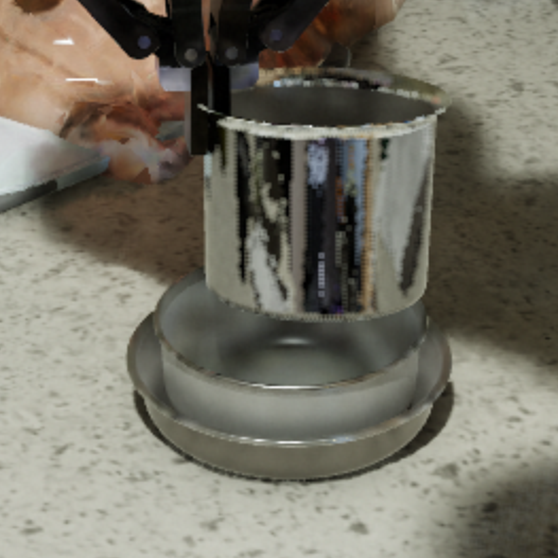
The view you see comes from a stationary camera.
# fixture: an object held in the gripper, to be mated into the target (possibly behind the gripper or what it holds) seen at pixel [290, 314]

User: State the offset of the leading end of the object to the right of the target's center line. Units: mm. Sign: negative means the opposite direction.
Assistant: 10.1
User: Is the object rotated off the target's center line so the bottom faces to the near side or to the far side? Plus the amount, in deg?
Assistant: Near side, 10.8°
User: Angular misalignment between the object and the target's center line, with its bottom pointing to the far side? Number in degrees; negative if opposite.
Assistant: -10.8
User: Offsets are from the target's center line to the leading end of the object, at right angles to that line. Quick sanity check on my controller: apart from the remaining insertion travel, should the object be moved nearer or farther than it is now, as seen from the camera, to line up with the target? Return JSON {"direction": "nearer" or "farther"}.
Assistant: {"direction": "nearer"}
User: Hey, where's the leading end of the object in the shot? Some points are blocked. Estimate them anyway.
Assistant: (315, 288)
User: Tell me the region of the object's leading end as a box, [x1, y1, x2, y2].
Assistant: [207, 255, 423, 324]
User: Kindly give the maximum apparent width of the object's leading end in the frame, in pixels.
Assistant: 216 px
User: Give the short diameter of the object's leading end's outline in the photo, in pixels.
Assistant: 68 px
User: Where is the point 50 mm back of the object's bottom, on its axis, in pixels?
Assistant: (318, 169)
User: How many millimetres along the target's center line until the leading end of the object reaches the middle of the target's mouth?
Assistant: 9.8 mm
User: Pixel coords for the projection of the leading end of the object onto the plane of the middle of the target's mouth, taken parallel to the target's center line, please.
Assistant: (315, 309)
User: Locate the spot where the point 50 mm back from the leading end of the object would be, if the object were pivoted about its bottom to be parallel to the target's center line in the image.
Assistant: (317, 177)
